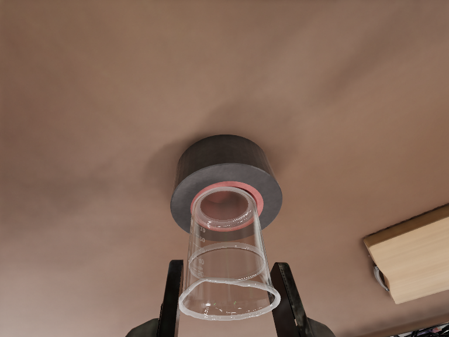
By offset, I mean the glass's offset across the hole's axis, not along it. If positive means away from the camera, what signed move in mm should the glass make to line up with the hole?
+8.8 mm
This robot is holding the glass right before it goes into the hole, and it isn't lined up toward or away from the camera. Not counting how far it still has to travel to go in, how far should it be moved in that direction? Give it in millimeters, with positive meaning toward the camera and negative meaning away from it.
-8.8 mm
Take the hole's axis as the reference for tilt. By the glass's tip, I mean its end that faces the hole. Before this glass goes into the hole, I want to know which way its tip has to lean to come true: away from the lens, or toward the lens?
Away from the lens
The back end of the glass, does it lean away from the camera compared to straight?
Yes
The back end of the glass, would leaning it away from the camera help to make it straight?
No
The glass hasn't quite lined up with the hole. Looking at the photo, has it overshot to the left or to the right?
It has overshot to the left.
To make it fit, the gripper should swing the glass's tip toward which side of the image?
Left
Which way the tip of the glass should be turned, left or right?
It should be turned to the left.
